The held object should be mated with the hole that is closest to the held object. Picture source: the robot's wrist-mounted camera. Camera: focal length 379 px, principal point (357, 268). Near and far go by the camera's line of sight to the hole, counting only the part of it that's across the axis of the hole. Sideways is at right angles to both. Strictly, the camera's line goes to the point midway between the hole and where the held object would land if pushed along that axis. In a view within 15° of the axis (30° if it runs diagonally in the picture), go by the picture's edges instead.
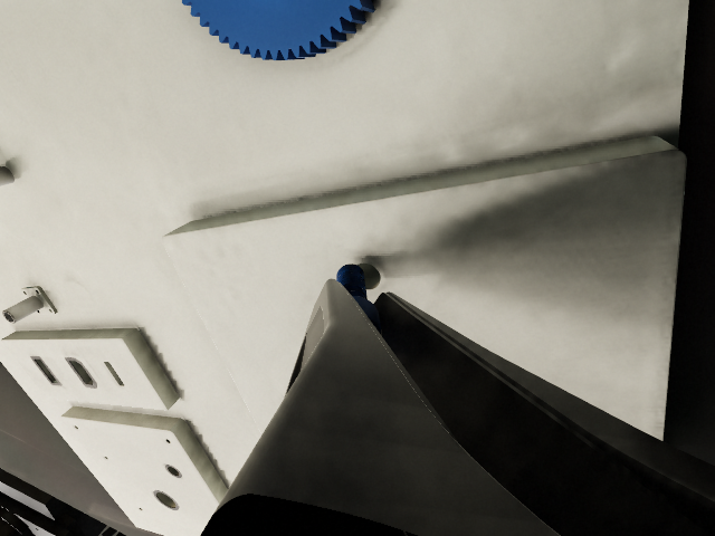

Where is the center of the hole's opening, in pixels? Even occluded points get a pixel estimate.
(366, 276)

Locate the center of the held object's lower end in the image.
(350, 275)

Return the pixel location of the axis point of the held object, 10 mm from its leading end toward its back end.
(351, 293)

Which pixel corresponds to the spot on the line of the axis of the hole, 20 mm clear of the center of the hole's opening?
(341, 314)

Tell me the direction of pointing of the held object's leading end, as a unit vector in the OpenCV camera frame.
[-0.05, -0.48, 0.87]

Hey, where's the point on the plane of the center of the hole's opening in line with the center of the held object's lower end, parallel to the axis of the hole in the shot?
(354, 269)

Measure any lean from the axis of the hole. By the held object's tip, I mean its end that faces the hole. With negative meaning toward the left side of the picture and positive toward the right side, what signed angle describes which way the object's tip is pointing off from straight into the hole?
-19°

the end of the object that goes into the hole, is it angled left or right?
left

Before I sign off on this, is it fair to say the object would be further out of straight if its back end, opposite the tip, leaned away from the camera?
No
